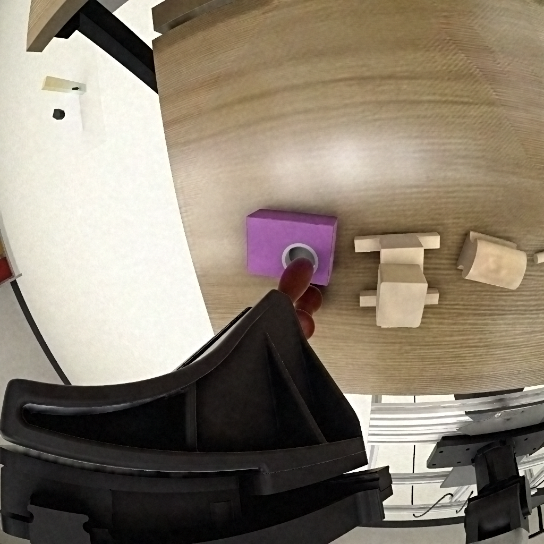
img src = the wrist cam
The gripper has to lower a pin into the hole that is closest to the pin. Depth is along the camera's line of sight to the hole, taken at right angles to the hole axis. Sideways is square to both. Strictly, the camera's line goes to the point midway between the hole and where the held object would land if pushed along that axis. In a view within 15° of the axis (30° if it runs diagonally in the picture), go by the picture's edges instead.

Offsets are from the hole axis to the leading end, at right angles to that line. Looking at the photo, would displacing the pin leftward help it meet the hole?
Yes

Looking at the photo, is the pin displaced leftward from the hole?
No

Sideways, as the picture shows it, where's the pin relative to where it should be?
Too far right
